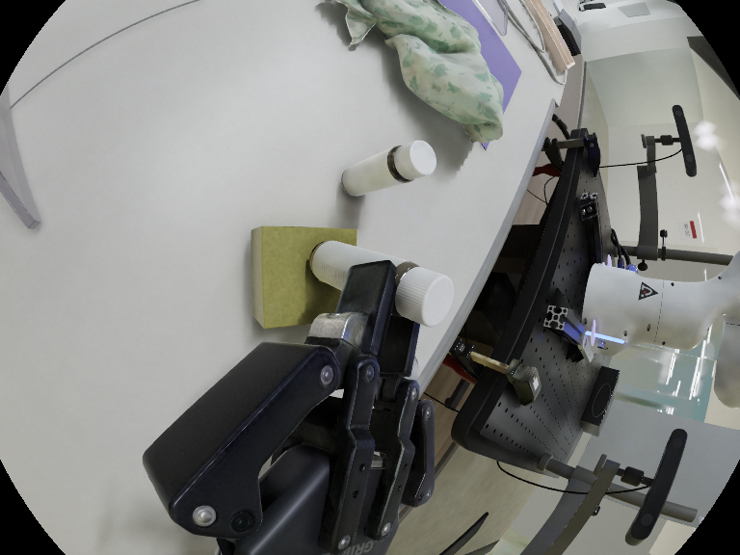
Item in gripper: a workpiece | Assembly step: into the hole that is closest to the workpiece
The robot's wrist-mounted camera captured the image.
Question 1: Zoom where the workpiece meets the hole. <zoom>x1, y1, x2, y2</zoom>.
<zoom>260, 160, 490, 390</zoom>
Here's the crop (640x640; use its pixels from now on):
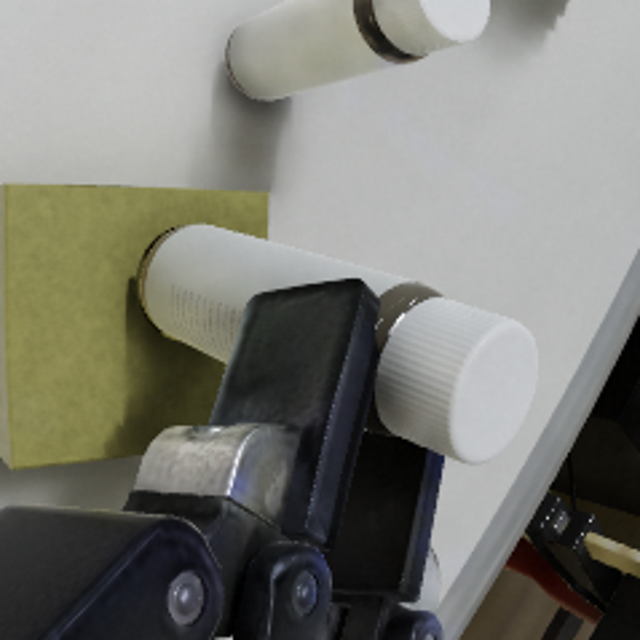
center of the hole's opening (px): [190, 283]
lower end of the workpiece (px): [186, 279]
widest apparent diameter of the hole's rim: 117 px
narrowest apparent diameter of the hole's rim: 105 px
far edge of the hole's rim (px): [240, 288]
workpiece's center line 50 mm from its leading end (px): [357, 342]
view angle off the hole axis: 25°
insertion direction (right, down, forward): [-0.55, -0.10, 0.83]
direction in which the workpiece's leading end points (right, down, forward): [-0.66, -0.25, 0.71]
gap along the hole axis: 0.42 cm
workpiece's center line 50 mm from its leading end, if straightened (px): [324, 293]
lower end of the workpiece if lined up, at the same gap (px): [198, 284]
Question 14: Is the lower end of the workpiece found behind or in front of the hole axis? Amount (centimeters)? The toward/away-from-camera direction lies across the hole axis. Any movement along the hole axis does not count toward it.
in front, 0.30 cm
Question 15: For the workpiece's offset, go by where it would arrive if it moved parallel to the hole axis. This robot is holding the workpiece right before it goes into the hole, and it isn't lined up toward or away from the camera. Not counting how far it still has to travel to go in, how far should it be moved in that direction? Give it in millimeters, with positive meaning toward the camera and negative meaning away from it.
-3.0 mm
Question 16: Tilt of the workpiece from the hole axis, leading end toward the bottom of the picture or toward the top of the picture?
up
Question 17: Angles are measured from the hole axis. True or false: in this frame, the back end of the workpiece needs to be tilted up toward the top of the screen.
True
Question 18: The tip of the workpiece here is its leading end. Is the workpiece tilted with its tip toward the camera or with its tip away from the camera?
It's tilted 10° with its tip toward the camera.
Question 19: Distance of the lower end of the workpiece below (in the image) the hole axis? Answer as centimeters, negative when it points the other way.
-0.08
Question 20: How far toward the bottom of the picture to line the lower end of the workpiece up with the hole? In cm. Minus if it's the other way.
0.08
